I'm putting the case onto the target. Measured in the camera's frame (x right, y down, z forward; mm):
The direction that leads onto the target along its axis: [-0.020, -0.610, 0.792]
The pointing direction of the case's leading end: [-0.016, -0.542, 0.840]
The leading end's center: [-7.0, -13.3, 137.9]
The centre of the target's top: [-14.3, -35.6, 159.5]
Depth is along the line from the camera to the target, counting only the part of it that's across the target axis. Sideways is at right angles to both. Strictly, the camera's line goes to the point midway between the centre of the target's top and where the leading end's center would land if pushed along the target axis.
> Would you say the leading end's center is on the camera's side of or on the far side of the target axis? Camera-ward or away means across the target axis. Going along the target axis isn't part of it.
far side

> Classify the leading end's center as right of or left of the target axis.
right

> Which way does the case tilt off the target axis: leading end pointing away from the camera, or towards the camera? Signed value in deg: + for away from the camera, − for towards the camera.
5

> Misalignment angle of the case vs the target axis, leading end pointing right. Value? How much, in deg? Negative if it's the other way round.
1
